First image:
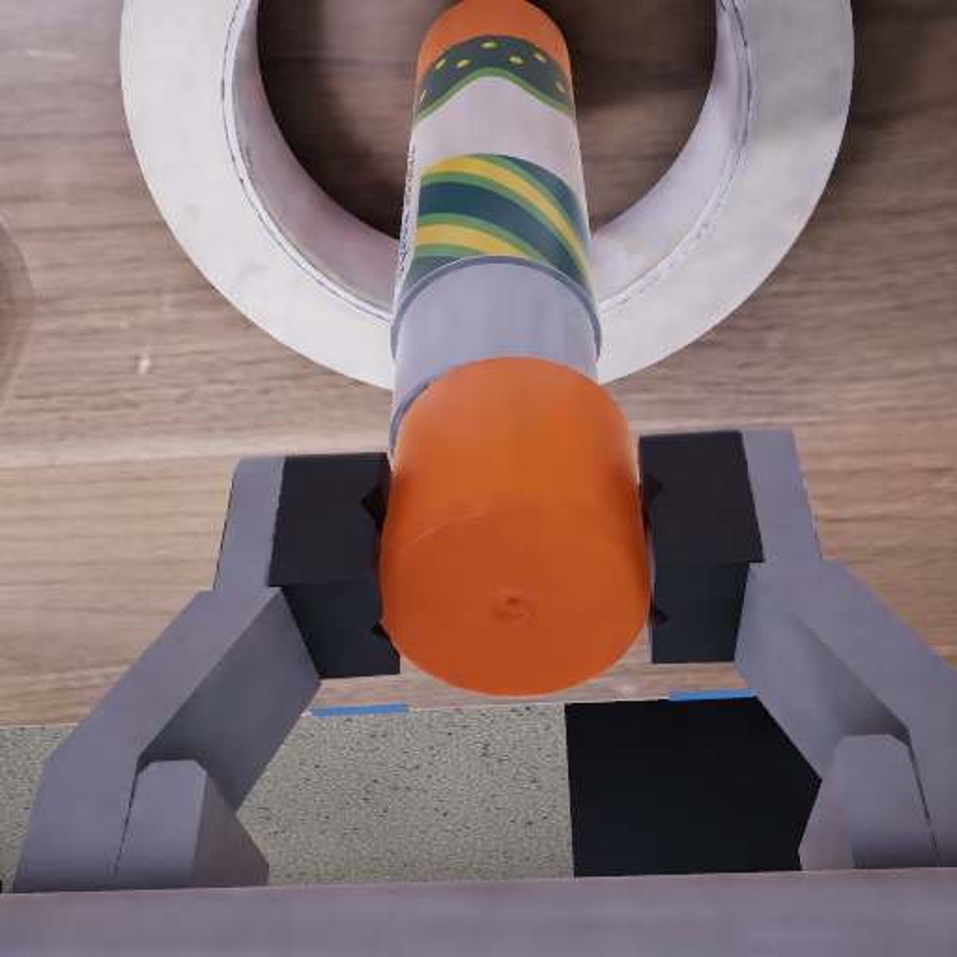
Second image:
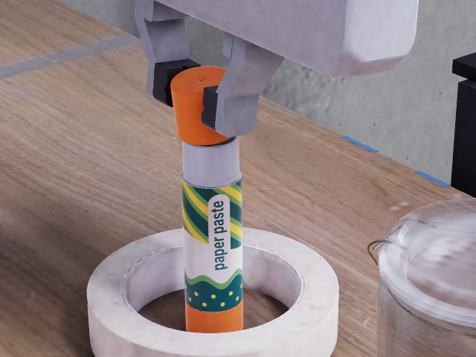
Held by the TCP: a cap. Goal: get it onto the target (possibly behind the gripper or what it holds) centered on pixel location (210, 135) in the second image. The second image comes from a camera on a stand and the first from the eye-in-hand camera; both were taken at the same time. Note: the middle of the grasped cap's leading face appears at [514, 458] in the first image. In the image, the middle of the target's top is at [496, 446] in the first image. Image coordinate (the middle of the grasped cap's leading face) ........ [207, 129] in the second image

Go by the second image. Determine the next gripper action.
Tilt the cap's back end 5 degrees right and 5 degrees away from the camera, pivoting on its leading end. Shift the cap 1.1 mm right and 1.6 mm towards the camera. Then guide it straight on.

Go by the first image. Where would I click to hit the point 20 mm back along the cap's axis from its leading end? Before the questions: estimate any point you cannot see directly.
[512, 578]

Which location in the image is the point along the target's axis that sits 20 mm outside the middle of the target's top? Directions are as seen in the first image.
[497, 581]

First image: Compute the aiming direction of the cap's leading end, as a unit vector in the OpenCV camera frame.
[0.03, -0.60, 0.80]

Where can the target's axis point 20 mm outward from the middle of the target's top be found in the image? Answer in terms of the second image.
[209, 92]

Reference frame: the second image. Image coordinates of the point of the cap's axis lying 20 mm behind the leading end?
[202, 88]

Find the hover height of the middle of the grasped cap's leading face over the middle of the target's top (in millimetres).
2.1 mm

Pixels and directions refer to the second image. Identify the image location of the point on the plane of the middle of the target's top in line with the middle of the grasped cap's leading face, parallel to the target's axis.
[207, 134]

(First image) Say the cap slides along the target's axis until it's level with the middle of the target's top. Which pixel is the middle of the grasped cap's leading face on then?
[513, 445]

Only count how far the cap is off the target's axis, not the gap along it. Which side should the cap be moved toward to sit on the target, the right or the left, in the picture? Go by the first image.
left

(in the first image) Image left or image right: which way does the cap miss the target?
Image right

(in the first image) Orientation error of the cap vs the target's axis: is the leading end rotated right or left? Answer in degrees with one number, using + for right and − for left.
1

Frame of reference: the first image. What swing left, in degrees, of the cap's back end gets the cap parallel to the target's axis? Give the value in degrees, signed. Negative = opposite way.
-1
